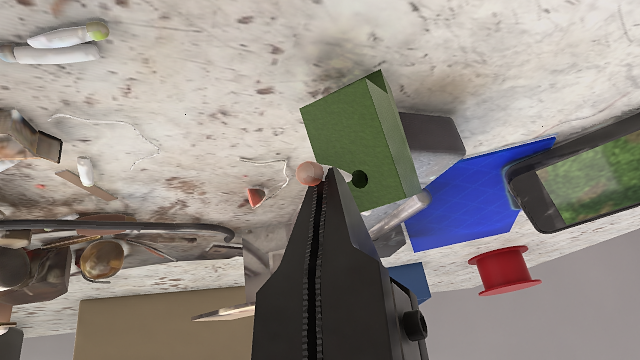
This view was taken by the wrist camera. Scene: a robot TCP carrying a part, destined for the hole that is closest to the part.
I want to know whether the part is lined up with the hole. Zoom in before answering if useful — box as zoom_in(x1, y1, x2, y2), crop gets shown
zoom_in(290, 100, 400, 210)
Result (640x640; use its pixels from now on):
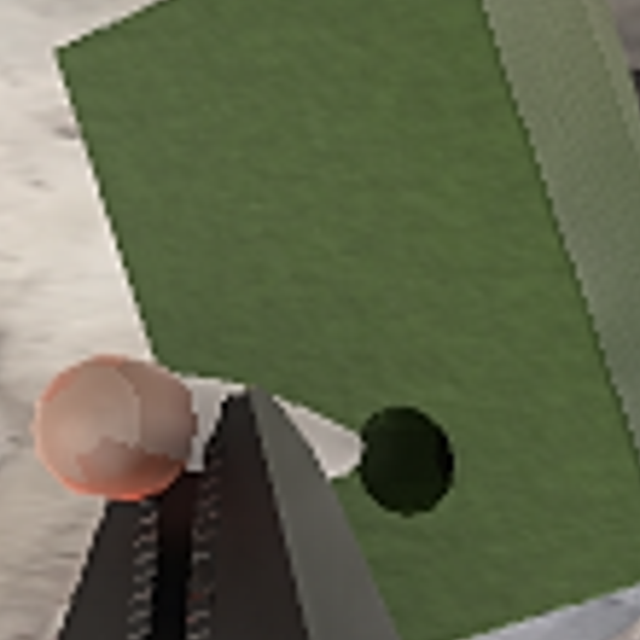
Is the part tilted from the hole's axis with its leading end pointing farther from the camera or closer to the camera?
Closer
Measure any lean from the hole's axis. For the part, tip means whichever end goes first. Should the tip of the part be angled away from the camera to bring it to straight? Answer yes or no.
yes
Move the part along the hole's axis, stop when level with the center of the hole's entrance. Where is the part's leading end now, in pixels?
(453, 446)
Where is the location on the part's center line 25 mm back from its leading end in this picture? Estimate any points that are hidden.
(109, 414)
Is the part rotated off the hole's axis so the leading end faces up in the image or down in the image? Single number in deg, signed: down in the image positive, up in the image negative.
+6
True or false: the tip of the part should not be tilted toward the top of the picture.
False
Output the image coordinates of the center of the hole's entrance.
(403, 460)
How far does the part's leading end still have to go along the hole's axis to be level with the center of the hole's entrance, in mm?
20 mm
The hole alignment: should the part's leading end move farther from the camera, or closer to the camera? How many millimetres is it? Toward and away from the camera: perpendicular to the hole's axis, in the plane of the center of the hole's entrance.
Farther, 3 mm
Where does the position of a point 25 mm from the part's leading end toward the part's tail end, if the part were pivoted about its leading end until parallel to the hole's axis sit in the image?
(136, 472)
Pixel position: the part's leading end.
(339, 455)
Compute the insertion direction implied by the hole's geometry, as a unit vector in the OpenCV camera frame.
[0.40, -0.03, 0.91]
